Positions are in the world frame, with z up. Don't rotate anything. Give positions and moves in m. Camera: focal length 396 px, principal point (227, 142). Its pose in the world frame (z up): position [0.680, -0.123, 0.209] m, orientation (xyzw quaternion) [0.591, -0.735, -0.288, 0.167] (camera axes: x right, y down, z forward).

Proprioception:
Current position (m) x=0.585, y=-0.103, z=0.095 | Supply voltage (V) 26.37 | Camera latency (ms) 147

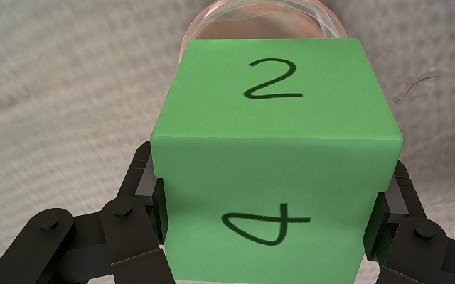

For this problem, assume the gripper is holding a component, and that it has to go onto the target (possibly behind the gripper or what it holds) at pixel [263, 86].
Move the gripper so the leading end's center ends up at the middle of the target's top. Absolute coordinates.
x=0.596, y=-0.104, z=0.091

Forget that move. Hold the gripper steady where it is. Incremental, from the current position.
x=0.000, y=0.000, z=0.000

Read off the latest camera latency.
147 ms
